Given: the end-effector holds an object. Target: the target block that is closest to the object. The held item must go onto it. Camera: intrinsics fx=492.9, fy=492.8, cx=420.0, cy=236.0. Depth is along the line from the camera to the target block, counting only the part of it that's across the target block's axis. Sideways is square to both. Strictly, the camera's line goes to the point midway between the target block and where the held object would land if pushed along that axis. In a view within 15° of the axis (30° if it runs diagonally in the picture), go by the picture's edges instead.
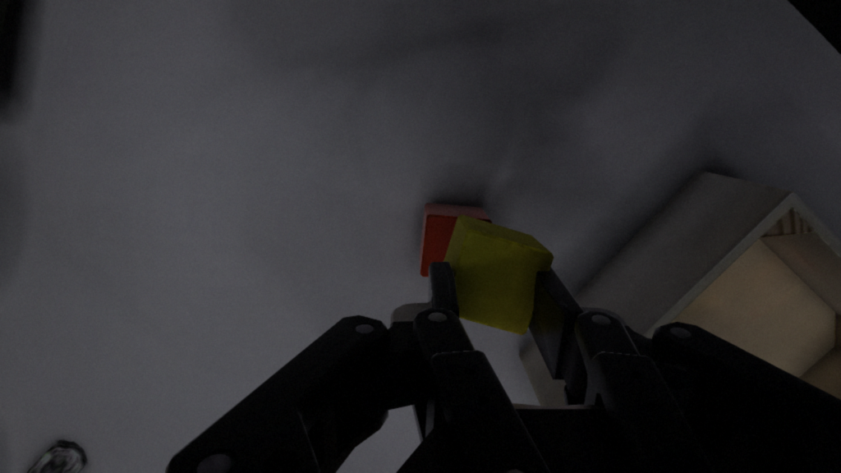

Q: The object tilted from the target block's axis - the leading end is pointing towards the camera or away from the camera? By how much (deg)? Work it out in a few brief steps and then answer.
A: Leading end at (484, 261)
20 mm back along its center line: (493, 277)
If it were straight, that would be at (492, 278)
The difference has a component of 1.2 px towards the camera
At about 2.72 px/mm, that's 1.2 / 2.72 = 0.4 mm
Its back end leans asin(0.4 / 20) = 1° that way, so its leading end points away from the camera
So: Away, 1°
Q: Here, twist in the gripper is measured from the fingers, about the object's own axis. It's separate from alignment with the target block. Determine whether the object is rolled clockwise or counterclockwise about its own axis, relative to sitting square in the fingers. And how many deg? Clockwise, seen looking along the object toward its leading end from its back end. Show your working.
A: Across its leading end, its midline runs from (471, 296) to (496, 224)
Square in the fingers, that would run from (481, 297) to (486, 222)
So it's rolled about 15° clockwise
So: Clockwise, 15°
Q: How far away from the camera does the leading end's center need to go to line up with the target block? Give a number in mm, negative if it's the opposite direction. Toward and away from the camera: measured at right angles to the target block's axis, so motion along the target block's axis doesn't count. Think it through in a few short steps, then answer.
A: Leading end at (484, 261), target block at (455, 248)
Gap along the axis ≈ 31.2 mm
Pushed straight on, it lands at (473, 239)
Its miss has a component of 1.7 px towards the camera
Scale that way ≈ 2.15 px/mm
Offset = 1.7 / 2.15 = 0.8 mm
So: 0.8
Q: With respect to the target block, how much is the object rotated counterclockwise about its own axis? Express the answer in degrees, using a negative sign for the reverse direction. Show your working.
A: Across its leading end, its midline runs from (471, 296) to (496, 224)
Matched to the target block, that would run from (479, 297) to (488, 223)
So it's rolled about 12° clockwise
So: -12
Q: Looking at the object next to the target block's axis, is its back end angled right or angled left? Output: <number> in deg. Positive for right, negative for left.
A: 1
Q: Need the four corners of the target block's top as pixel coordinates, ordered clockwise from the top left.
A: (426, 214), (492, 219), (484, 282), (419, 277)
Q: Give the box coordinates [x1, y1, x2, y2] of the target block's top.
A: [419, 214, 492, 282]
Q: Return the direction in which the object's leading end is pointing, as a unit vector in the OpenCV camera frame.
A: [-0.03, -0.23, 0.97]
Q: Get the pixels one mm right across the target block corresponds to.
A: 2.2
